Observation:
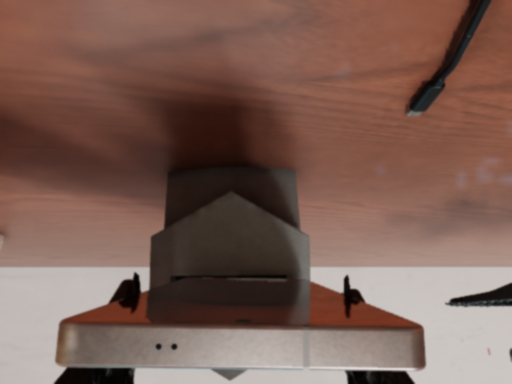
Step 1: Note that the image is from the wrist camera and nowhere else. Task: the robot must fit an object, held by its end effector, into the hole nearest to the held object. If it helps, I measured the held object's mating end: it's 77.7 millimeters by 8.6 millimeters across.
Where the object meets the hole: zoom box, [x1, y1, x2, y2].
[110, 114, 380, 384]
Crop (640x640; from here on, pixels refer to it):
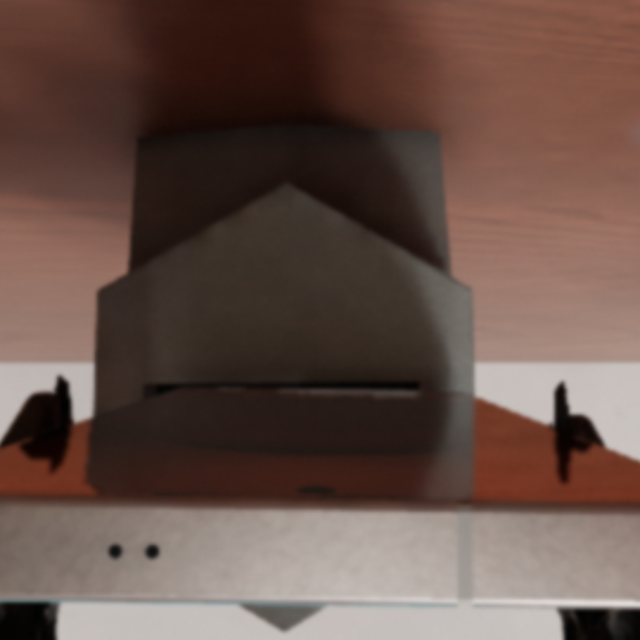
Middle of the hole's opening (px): (285, 400)
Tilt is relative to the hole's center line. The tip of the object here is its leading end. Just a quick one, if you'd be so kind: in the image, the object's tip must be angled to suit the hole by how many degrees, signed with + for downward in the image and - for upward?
-3°
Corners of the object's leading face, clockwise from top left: (185, 386), (458, 390), (458, 423), (183, 418)
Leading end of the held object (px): (322, 404)
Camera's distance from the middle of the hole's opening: 24.5 cm
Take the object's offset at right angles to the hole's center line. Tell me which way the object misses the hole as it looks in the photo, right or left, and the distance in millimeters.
Right, 10 millimeters
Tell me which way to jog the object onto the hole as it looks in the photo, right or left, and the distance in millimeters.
Left, 10 millimeters
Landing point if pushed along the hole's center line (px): (322, 402)
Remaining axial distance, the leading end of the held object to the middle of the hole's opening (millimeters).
Hard to tell when looking along the axis: probably 0 to 20 mm. A look from the side would settle it.
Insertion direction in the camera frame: [-0.03, 0.12, 0.99]
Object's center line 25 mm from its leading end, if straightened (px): (322, 418)
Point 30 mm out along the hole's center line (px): (280, 417)
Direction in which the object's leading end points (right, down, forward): [-0.02, 0.18, 0.98]
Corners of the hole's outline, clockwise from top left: (143, 384), (426, 381), (426, 417), (142, 420)
